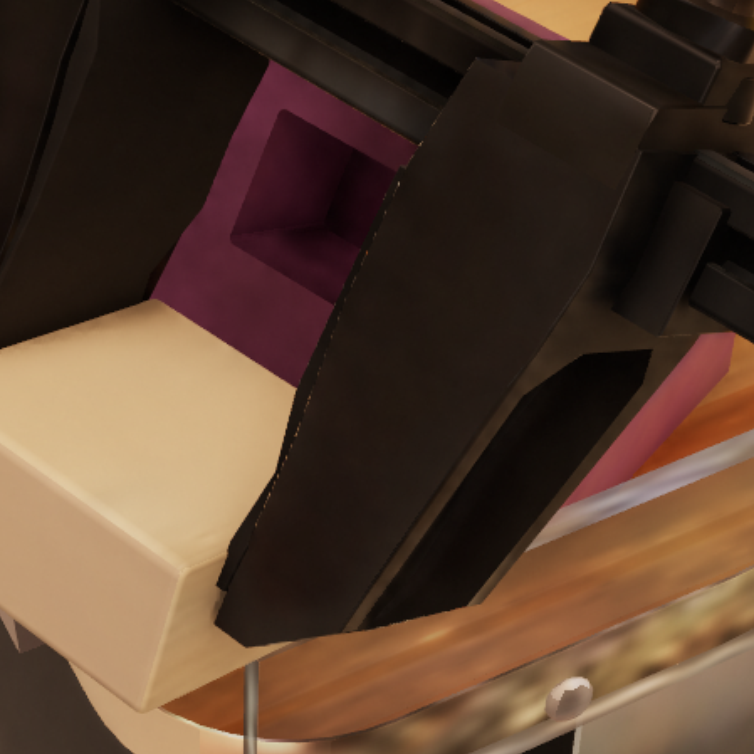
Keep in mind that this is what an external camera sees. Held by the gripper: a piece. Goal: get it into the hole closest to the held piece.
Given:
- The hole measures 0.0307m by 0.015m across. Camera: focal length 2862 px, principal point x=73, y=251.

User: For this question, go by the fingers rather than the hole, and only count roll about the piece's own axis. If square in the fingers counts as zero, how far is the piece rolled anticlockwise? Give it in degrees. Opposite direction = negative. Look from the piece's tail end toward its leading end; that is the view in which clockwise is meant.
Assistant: 1

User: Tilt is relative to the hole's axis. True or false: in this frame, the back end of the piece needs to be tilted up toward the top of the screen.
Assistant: True

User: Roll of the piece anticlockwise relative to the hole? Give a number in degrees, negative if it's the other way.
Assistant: 1

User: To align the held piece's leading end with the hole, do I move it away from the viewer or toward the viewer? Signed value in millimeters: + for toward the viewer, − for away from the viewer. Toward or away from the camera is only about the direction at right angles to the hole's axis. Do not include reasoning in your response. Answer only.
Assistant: -4.8

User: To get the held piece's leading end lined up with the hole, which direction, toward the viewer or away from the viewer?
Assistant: Away

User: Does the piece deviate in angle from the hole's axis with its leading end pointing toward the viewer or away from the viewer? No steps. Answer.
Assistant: Toward

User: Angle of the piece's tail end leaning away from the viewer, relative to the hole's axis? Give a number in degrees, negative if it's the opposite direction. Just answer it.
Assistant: 8

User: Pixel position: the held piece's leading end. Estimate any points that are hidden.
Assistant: x=265, y=446

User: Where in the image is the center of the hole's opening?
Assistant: x=376, y=246

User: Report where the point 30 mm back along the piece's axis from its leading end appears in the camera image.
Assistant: x=26, y=538

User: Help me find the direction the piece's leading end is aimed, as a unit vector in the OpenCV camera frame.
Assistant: [0.67, -0.19, 0.72]

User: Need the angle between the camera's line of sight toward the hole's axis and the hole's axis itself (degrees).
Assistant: 30°

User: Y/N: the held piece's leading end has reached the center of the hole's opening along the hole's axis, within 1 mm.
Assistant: No

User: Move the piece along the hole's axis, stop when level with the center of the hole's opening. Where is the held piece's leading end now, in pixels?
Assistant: x=455, y=394

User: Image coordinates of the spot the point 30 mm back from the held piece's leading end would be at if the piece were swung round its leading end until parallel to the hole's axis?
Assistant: x=59, y=502
